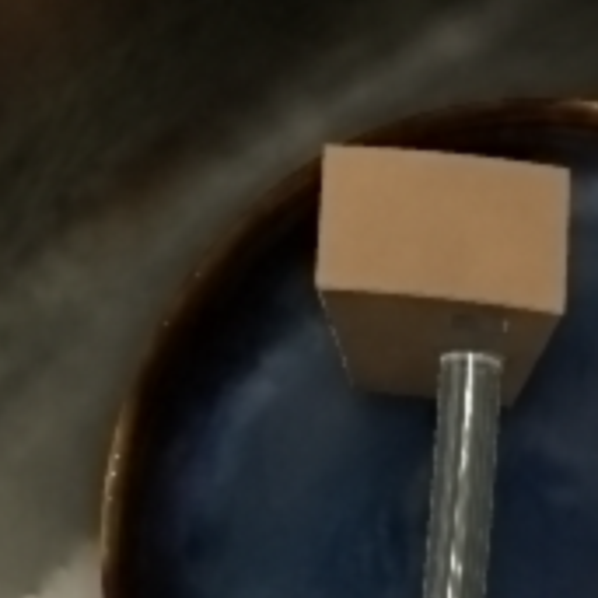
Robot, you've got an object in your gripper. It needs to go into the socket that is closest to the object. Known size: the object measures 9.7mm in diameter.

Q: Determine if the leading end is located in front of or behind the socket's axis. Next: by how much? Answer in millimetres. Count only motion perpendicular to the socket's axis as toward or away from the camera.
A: Hard to tell from this view: probably between 12.0 mm in front and 1.0 mm in front. I'd look again from closer, or from another side.

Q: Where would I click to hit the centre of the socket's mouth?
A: [471, 355]

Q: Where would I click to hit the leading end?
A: [470, 361]

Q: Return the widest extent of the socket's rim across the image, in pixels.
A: 69

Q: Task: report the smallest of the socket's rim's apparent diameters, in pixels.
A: 15

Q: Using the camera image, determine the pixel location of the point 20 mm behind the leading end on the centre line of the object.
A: [463, 475]

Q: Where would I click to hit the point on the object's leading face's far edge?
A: [470, 370]

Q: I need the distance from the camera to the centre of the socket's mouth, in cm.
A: 17.3 cm

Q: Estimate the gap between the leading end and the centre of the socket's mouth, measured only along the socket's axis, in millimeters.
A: 2.8

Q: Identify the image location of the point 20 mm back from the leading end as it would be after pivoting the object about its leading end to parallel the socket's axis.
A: [462, 477]

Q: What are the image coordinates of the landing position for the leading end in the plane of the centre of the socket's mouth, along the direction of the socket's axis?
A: [471, 346]
